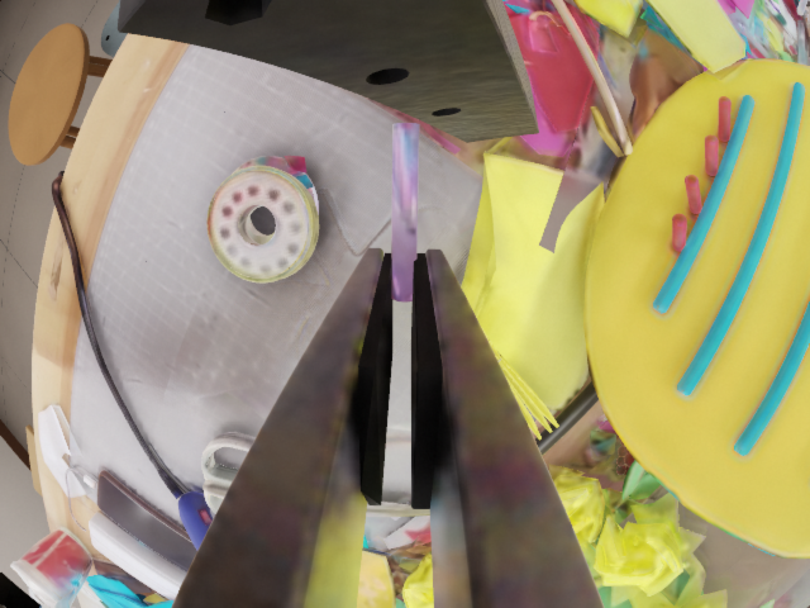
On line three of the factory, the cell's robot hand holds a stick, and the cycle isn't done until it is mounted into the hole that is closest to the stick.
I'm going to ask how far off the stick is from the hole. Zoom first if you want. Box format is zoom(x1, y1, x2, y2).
zoom(260, 30, 520, 290)
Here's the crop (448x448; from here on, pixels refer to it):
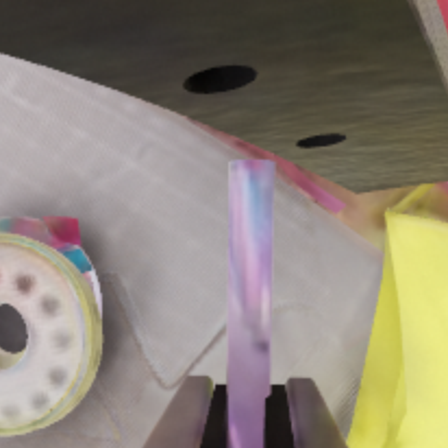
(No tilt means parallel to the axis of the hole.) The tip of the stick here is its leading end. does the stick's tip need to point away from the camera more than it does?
yes
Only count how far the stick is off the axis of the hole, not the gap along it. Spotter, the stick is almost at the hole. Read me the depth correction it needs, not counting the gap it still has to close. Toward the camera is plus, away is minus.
+4.4 mm
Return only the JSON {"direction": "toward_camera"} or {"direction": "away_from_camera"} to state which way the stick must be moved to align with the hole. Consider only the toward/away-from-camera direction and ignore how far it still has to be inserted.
{"direction": "toward_camera"}
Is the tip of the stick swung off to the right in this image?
Yes.
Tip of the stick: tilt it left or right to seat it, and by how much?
Left by 9.0°
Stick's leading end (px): (251, 161)
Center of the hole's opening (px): (220, 80)
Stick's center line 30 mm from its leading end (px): (248, 387)
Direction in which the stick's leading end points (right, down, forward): [0.01, -0.94, -0.34]
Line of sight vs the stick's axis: 81.7°
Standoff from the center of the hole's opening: 10.3 mm
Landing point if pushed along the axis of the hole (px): (240, 88)
